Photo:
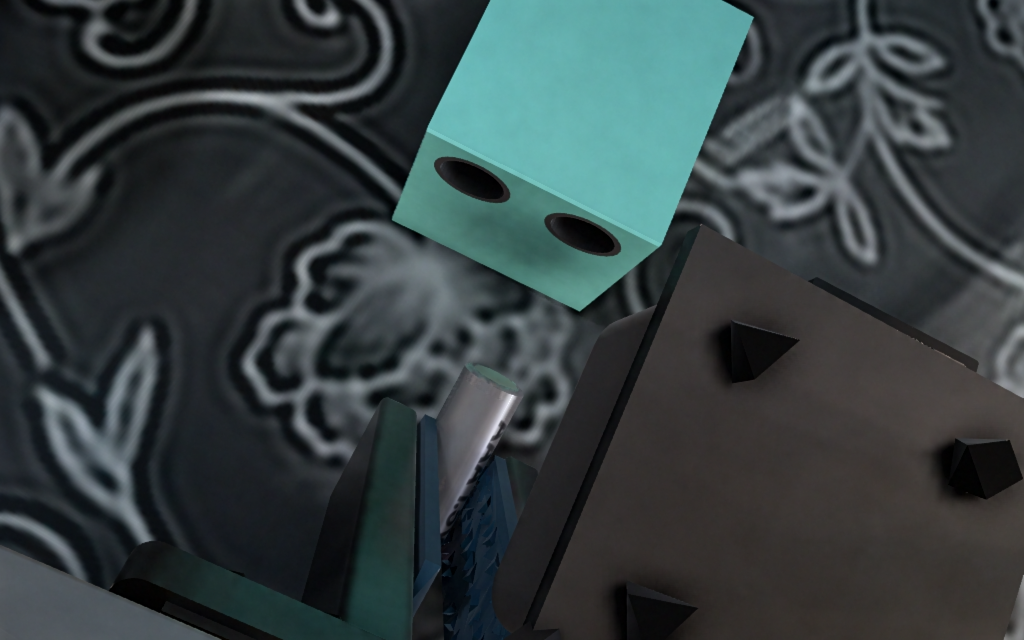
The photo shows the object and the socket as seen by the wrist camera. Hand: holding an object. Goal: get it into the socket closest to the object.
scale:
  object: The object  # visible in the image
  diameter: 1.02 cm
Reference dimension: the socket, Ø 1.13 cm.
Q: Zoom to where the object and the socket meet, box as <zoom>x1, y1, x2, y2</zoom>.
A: <zoom>340, 100, 770, 530</zoom>
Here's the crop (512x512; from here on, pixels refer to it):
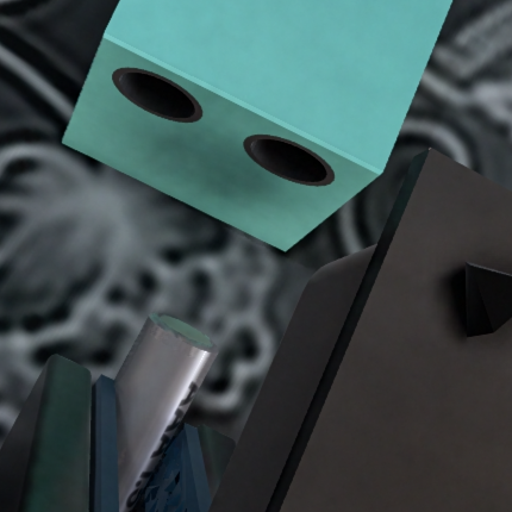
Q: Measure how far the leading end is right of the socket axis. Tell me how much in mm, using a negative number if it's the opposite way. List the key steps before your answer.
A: Leading end at [186, 328], socket at [288, 160]
Gap along the axis ≈ 28.4 mm
Pushed straight in, it lands at [267, 143]
Its miss has a component of 26.2 px left
Scale that way ≈ 7.27 px/mm
Offset = 26.2 / 7.27 = 3.6 mm
Answer: -3.6
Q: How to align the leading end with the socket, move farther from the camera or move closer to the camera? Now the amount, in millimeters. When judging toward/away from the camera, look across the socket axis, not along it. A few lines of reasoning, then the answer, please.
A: Leading end at [186, 328], socket at [288, 160]
Gap along the axis ≈ 28.4 mm
Pushed straight in, it lands at [267, 143]
Its miss has a component of 7.2 px closer to the camera
Scale that way ≈ 2.82 px/mm
Offset = 7.2 / 2.82 = 2.6 mm
Answer: Farther, 2.6 mm
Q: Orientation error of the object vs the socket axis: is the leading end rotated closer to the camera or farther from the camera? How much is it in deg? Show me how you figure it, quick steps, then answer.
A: If it were straight, the object would be seen about 76° from end-on
It's seen about 100° from end-on
Its rear end leans 100 - 76 = 24° farther from the camera, so its leading end points closer to the camera
Answer: Closer, 24 degrees
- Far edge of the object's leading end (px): [190, 323]
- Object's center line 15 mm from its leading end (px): [133, 427]
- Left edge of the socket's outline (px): [251, 144]
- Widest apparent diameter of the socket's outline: 82 px
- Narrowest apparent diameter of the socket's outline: 31 px
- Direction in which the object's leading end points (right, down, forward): [0.47, -0.87, -0.13]
